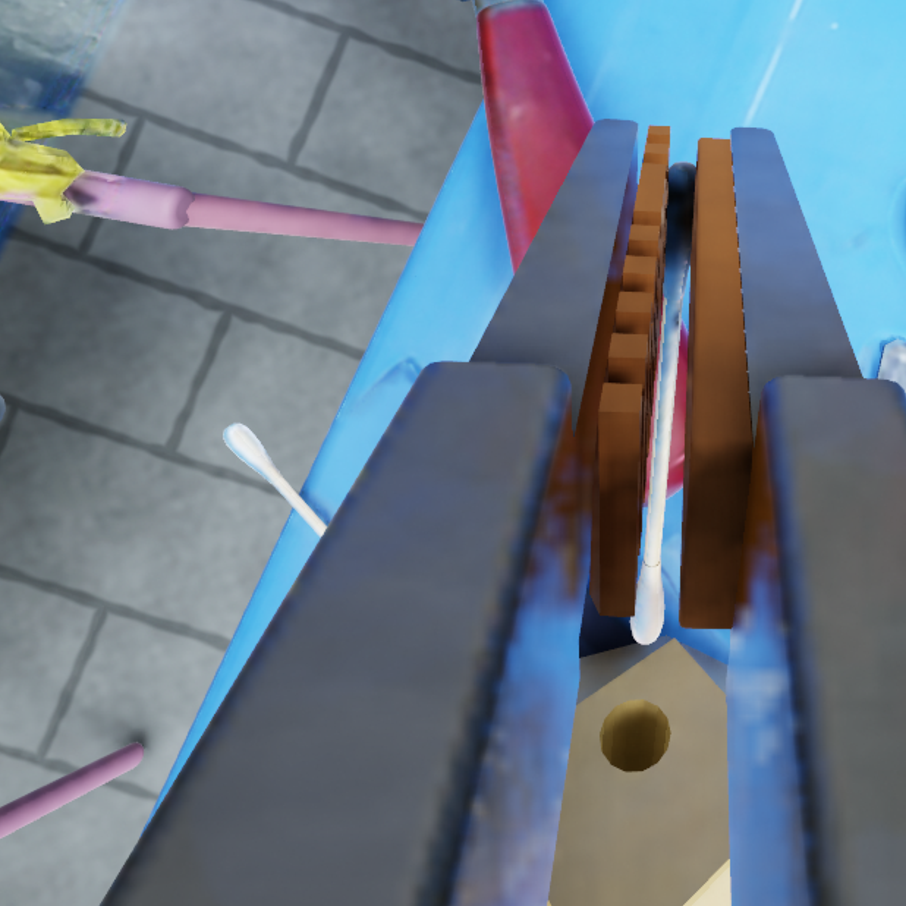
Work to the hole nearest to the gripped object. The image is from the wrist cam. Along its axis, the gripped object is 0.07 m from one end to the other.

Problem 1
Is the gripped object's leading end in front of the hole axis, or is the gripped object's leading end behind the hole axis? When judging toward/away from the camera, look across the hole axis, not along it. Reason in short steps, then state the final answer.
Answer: Leading end at (645,636), hole at (635,734)
Gap along the axis ≈ 20.5 mm
Pushed straight in, it lands at (635,746)
Its miss has a component of 11.9 px toward the viewer
Scale that way ≈ 6.99 px/mm
Offset = 11.9 / 6.99 = 1.7 mm
Answer: In front
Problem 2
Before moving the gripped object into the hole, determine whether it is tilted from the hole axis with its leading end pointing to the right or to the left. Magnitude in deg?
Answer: 0°
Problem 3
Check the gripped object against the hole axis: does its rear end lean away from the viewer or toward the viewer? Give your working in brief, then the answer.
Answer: Leading end at (645,636)
50 mm back along its center line: (668,333)
If it were straight, that would be at (674,304)
The difference has a component of 26.6 px toward the viewer
At about 4.24 px/mm, that's 26.6 / 4.24 = 6.3 mm
Its rear end leans asin(6.3 / 50) = 7° that way, so its leading end points away from the viewer
Answer: Toward
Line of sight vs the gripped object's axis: 34°
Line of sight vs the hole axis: 36°
